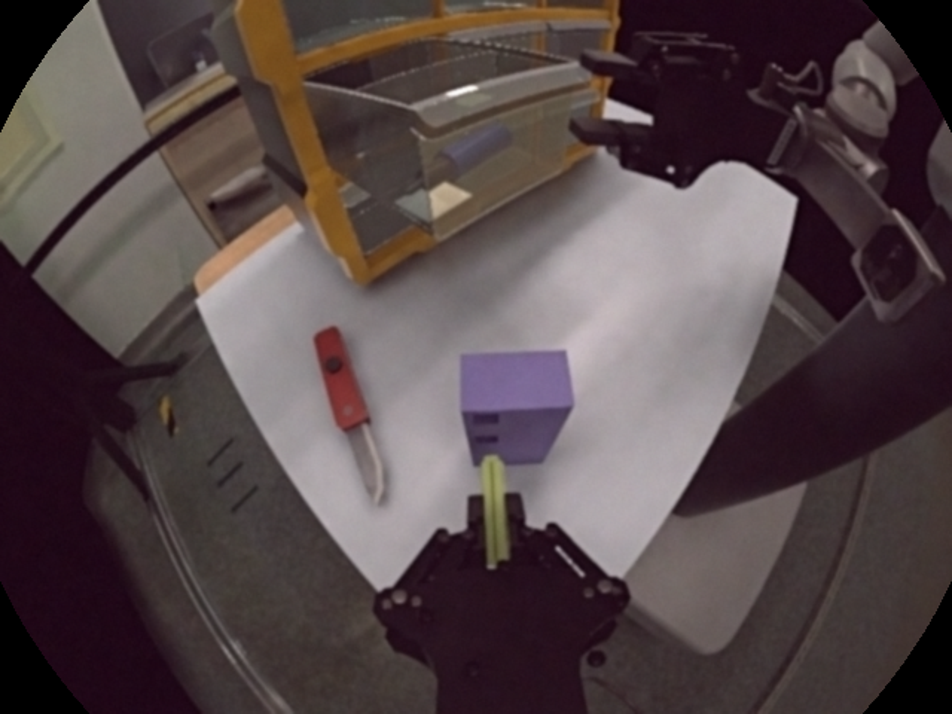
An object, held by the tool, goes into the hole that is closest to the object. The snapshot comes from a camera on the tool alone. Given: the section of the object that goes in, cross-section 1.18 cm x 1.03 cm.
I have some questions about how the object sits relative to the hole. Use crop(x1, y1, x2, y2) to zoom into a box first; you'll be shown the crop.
crop(420, 400, 570, 550)
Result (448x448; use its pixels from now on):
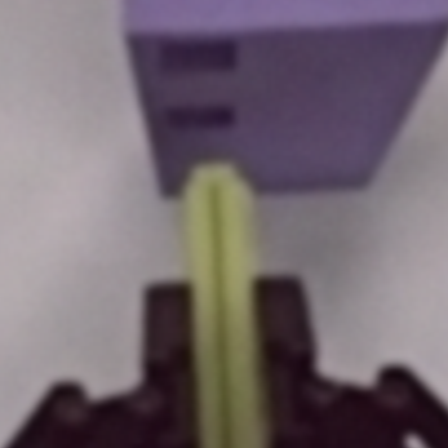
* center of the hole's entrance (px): (199, 117)
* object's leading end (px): (216, 170)
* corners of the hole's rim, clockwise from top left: (163, 107), (234, 104), (233, 127), (167, 129)
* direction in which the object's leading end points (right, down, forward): [-0.04, -0.88, 0.48]
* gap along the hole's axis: 10.0 mm
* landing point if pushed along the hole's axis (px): (214, 115)
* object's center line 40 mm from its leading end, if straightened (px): (224, 401)
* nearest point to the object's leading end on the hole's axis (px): (201, 172)

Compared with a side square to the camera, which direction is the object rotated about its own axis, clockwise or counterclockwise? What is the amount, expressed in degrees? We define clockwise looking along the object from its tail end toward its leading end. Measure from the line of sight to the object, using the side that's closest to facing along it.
Hard to tell from this view: probably between 0° and 30° counterclockwise. A closer look or another angle would help.

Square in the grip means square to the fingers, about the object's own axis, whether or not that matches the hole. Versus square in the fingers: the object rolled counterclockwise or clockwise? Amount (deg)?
Can't tell exactly from this view: somewhere between 7° clockwise and 24° counterclockwise. A closer look or another angle would help.

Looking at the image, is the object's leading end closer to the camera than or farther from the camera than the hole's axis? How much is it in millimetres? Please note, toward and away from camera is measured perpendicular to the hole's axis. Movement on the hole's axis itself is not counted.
Hard to tell from this view: somewhere between 3.0 mm closer and 9.0 mm farther. I'd look again from closer, or from another side.

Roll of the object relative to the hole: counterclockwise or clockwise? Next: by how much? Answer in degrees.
Can't tell exactly from this view: probably between 4° counterclockwise and 35° counterclockwise. A closer look or another angle would help.

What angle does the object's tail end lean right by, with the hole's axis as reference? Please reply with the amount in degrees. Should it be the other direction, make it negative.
+1

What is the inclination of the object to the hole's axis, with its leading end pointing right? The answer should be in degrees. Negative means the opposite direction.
-1
